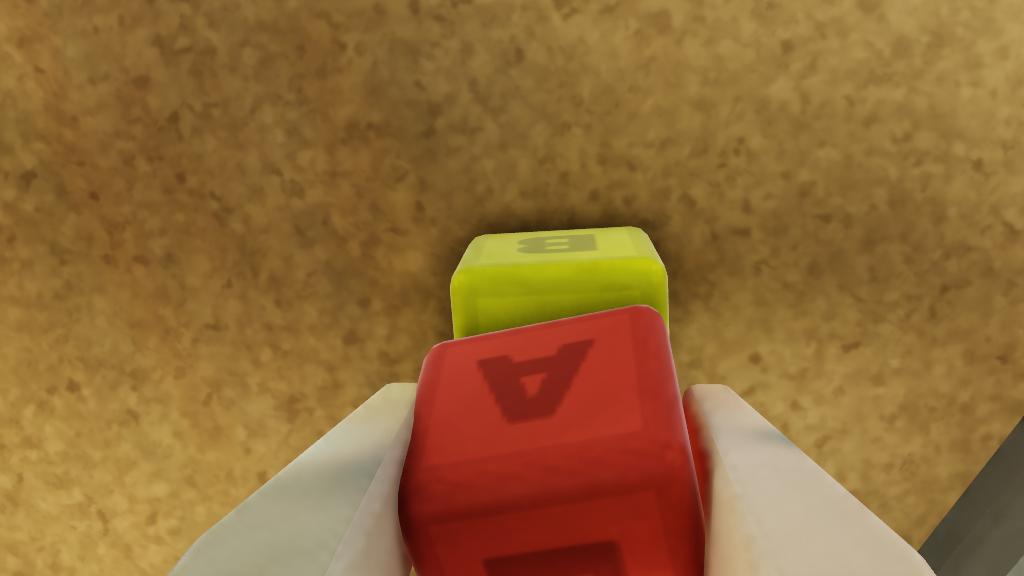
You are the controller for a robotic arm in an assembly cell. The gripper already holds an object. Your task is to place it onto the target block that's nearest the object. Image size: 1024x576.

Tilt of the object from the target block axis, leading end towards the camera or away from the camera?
Towards

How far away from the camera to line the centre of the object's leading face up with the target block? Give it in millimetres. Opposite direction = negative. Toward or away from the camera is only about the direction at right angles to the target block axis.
-3

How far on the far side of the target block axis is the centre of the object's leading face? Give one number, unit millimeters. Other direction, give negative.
3

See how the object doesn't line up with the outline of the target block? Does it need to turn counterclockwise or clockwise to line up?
clockwise

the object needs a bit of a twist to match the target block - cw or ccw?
cw

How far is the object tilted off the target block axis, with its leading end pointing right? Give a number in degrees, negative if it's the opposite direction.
1

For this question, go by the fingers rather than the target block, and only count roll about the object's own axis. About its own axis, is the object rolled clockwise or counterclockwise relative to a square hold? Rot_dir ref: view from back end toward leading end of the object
Counterclockwise

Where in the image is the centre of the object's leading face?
[564, 412]

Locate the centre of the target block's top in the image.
[562, 372]

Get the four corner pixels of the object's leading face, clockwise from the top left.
[426, 340], [655, 296], [692, 479], [486, 511]

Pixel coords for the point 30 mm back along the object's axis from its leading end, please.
[563, 563]

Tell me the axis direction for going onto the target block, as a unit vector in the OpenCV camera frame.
[0.05, -0.24, 0.97]

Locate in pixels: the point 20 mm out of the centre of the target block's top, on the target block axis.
[563, 420]

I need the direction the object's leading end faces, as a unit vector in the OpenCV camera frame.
[0.06, -0.47, 0.88]

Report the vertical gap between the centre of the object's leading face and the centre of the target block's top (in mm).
9 mm

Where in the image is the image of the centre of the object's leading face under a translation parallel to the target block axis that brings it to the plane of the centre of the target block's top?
[564, 391]

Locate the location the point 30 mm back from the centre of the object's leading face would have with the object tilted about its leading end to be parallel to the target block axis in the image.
[566, 509]
